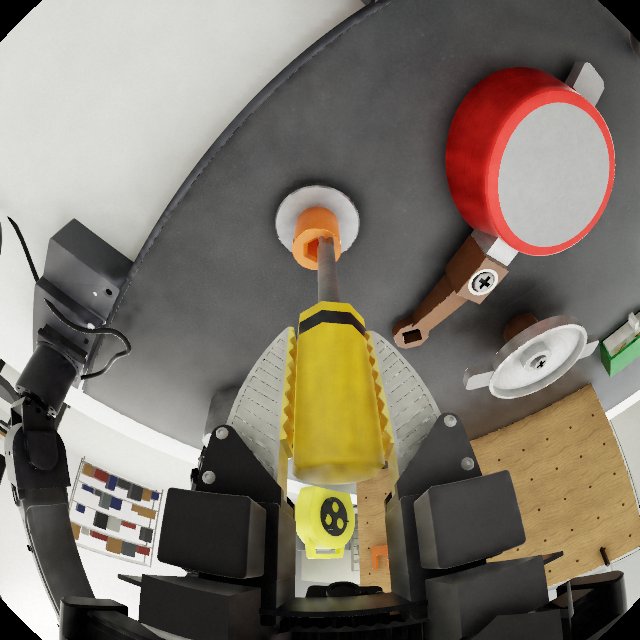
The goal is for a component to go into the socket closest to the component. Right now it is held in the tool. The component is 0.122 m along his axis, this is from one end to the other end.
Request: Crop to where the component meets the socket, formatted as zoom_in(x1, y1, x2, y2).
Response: zoom_in(270, 190, 370, 290)
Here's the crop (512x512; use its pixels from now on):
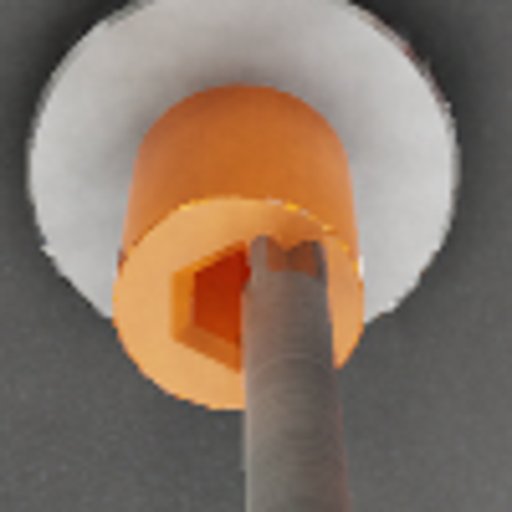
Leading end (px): (283, 261)
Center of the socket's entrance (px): (239, 308)
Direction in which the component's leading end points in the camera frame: [-0.01, -0.70, 0.71]
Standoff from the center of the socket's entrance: 0 mm
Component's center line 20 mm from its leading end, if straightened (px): (286, 360)
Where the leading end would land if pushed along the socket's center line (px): (283, 260)
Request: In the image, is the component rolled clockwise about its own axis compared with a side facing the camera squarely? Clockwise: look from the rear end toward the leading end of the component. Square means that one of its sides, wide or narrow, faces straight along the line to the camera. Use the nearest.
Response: Yes
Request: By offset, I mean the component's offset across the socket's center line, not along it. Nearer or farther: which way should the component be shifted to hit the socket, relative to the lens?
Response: Farther
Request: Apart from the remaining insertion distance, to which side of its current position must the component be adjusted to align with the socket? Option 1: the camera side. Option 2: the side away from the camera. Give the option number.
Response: 2
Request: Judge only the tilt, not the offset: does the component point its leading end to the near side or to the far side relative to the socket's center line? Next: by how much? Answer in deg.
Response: 0 degrees
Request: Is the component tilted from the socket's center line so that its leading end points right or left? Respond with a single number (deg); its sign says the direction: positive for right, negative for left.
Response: -1
